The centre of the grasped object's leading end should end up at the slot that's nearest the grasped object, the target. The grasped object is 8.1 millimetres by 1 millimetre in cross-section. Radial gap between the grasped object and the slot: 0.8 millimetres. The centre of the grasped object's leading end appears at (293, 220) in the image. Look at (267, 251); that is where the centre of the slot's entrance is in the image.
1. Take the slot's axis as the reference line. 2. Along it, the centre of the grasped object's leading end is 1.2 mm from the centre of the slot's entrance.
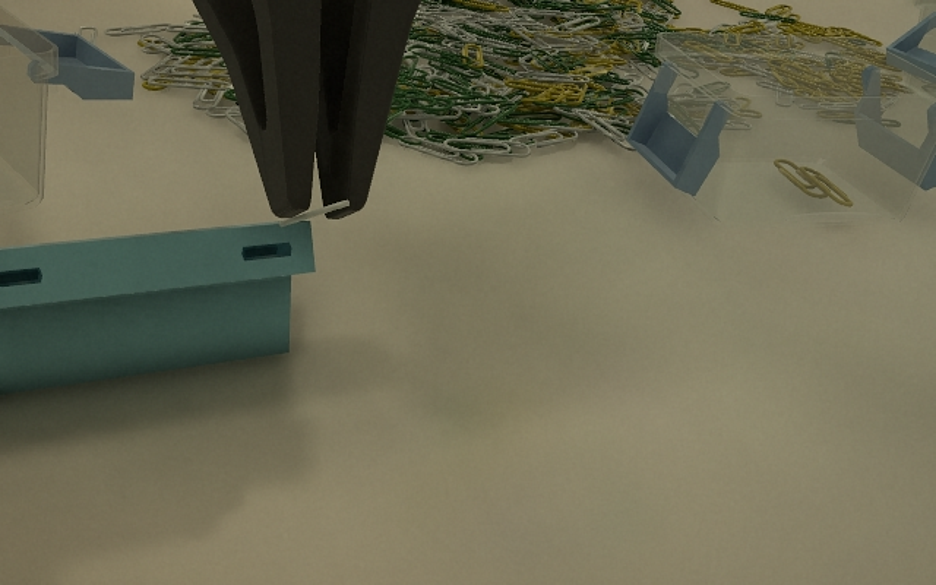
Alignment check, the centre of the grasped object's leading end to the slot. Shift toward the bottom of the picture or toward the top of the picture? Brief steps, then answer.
Leading end at (293, 220), slot at (267, 251)
Gap along the axis ≈ 1.2 mm
Pushed straight in, it lands at (291, 220)
Its miss has a component of 30.8 px toward the top of the picture
Scale that way ≈ 5.24 px/mm
Offset = 30.8 / 5.24 = 5.9 mm
Final answer: Down
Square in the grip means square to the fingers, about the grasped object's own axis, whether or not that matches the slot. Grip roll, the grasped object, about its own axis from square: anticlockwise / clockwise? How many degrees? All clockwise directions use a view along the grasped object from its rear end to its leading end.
Anticlockwise, 18°
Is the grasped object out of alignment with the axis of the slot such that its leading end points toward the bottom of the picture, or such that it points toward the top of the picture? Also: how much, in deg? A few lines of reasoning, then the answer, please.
Leading end at (293, 220)
20 mm back along its center line: (323, 210)
If it were straight, that would be at (324, 220)
The difference has a component of 10.0 px toward the top of the picture
At about 5.76 px/mm, that's 10.0 / 5.76 = 1.7 mm
Its rear end leans asin(1.7 / 20) = 5° that way, so its leading end points toward the bottom of the picture
Final answer: Down, 5°
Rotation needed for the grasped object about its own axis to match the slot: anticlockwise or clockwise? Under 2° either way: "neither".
Clockwise
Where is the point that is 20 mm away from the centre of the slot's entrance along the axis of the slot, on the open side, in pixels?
(295, 254)
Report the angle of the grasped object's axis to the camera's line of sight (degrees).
16°
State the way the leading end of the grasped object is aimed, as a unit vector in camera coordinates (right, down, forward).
[-0.41, 0.03, 0.91]
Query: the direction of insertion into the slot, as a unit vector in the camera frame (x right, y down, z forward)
[-0.42, -0.06, 0.91]
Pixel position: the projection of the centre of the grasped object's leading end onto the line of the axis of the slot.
(268, 251)
